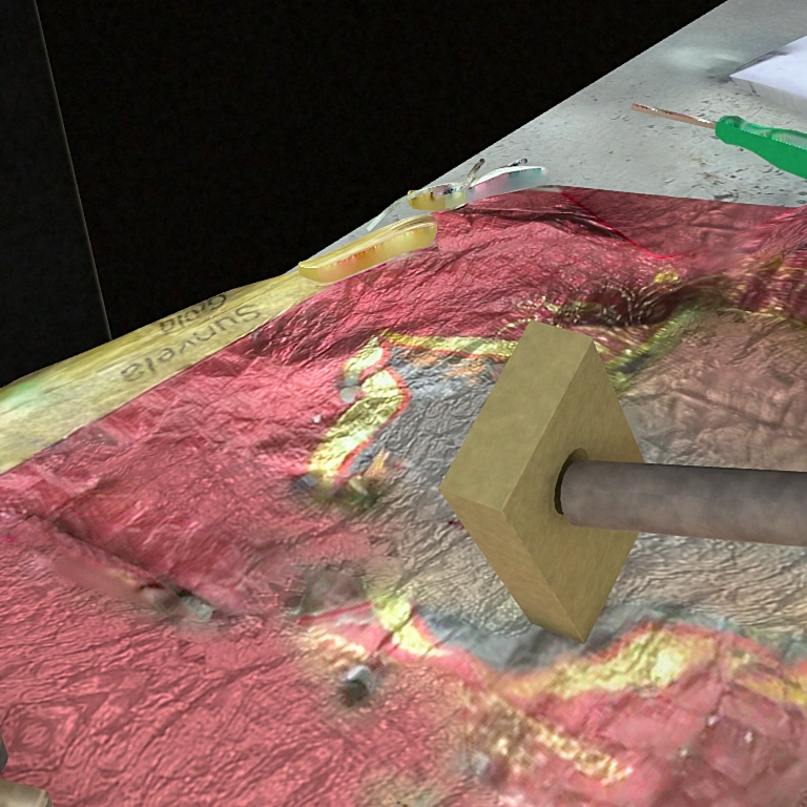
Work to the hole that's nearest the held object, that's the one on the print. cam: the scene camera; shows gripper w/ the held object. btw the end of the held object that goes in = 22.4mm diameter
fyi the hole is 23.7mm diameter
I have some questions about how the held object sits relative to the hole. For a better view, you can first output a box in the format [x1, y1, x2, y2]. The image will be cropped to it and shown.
[450, 420, 780, 750]
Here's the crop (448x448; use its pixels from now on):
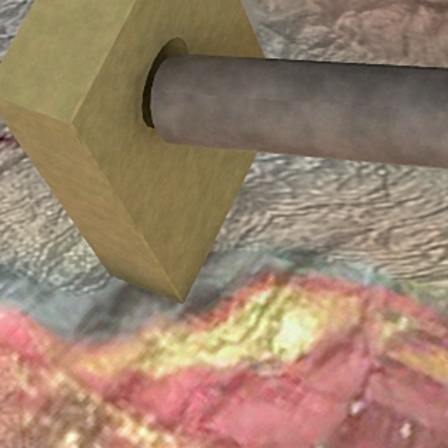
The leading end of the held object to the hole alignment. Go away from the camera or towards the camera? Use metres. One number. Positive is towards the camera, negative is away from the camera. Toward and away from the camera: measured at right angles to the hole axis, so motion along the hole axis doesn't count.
-0.0042
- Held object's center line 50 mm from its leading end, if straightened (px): x=366, y=163
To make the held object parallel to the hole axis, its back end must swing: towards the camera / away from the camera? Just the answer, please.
Away
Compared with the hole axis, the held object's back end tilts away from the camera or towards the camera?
Towards
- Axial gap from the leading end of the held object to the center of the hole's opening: 0.0059 m
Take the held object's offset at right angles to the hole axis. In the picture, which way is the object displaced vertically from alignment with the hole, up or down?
Down
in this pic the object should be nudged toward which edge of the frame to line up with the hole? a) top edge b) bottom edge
a
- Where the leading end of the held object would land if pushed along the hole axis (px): x=155, y=91
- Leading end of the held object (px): x=176, y=99
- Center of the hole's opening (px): x=165, y=82
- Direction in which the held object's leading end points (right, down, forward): [-0.76, -0.02, 0.65]
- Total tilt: 17 deg
